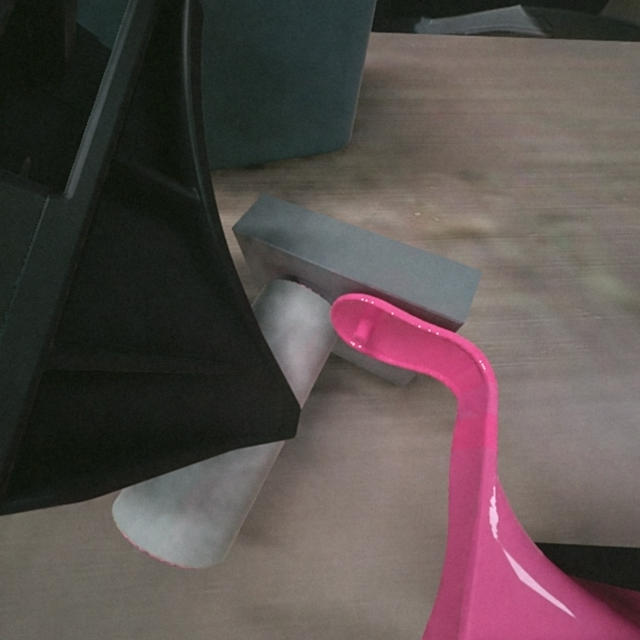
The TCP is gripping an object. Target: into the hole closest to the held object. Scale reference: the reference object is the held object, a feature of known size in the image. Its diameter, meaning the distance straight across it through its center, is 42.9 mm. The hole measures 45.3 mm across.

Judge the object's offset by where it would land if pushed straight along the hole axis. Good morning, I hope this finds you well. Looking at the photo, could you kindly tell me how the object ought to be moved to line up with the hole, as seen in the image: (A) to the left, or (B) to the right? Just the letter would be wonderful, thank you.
B
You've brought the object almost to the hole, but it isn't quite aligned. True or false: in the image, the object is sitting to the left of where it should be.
True
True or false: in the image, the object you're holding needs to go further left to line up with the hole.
False
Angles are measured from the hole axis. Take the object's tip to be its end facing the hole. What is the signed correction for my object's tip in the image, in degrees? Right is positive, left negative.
2°
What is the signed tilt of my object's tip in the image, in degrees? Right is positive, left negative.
-2°
